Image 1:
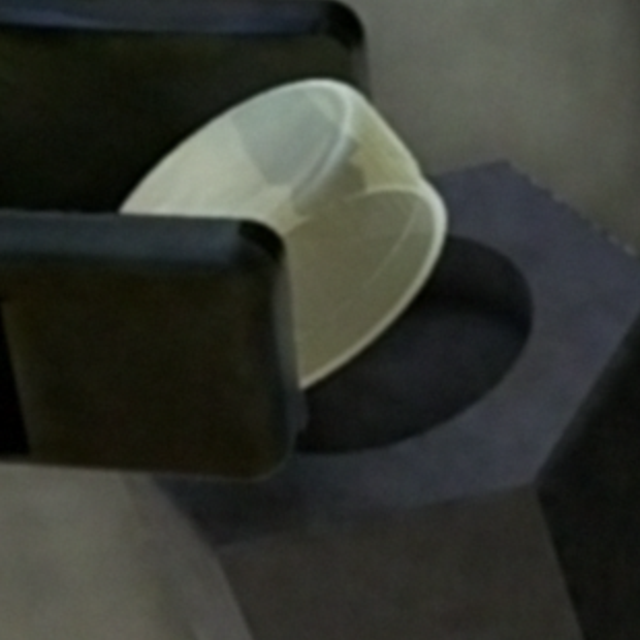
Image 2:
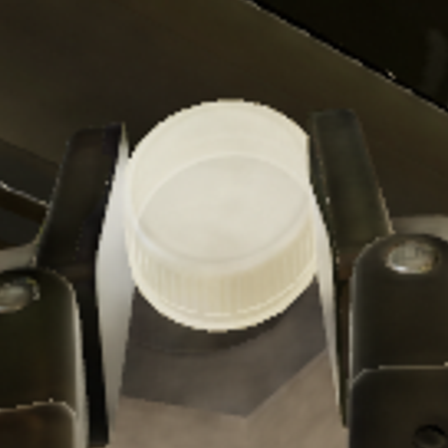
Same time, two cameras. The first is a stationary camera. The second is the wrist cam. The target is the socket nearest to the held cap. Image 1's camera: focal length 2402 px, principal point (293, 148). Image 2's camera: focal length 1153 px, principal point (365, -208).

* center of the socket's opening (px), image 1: (371, 338)
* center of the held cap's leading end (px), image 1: (311, 294)
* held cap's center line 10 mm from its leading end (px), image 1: (243, 207)
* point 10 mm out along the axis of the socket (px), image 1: (339, 248)
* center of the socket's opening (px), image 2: (204, 272)
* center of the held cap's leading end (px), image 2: (227, 235)
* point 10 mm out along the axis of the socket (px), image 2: (201, 214)
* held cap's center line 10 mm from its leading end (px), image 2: (223, 192)
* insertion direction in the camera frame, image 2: [0.00, 0.94, 0.34]
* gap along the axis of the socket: 8.1 mm
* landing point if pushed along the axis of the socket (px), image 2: (229, 282)
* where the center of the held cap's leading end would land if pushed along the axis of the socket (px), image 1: (337, 366)
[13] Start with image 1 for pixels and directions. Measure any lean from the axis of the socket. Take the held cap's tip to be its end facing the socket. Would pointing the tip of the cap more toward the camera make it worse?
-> Yes
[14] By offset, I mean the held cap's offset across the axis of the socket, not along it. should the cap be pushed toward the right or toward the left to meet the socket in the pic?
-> toward the right
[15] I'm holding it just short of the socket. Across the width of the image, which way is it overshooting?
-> To the left.
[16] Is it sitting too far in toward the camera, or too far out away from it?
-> Too far in toward the camera
